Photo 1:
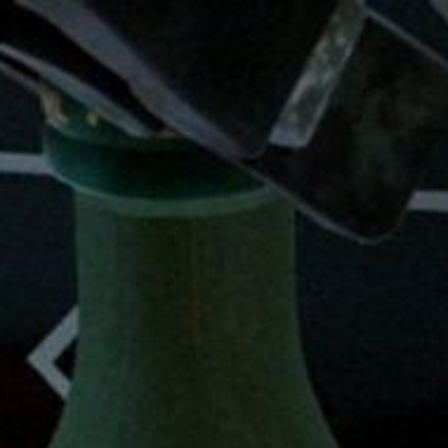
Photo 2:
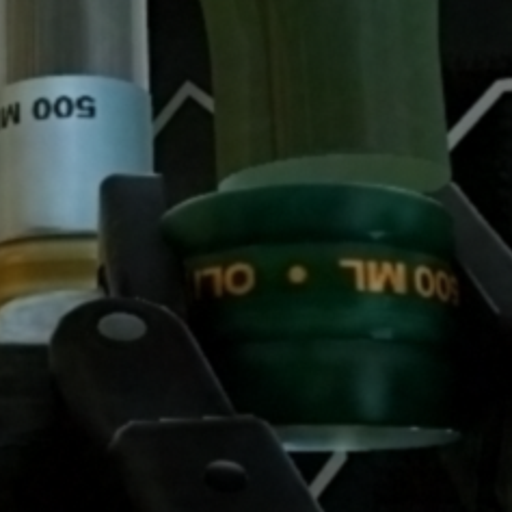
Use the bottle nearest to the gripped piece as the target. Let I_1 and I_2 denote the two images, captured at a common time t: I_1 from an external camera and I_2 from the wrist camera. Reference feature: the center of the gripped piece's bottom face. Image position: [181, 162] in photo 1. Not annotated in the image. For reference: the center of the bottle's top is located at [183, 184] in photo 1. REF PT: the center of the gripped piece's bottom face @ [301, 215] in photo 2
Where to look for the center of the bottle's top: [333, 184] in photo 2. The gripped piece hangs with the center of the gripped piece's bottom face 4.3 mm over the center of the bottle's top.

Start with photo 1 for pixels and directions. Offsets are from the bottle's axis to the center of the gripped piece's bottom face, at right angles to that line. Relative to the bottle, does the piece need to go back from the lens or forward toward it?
Back from the lens, 6 mm.
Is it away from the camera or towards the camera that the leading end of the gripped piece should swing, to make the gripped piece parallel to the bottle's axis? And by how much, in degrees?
Towards, 1°
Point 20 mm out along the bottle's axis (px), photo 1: [178, 15]
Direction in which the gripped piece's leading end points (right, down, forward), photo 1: [0.06, 0.93, 0.37]
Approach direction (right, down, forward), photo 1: [0.06, 0.93, 0.36]
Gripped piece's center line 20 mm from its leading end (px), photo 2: [311, 408]
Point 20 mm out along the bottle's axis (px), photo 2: [347, 369]
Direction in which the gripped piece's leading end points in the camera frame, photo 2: [0.01, -0.95, 0.33]
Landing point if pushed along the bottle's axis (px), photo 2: [299, 176]
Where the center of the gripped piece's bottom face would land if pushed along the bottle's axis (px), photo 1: [182, 199]
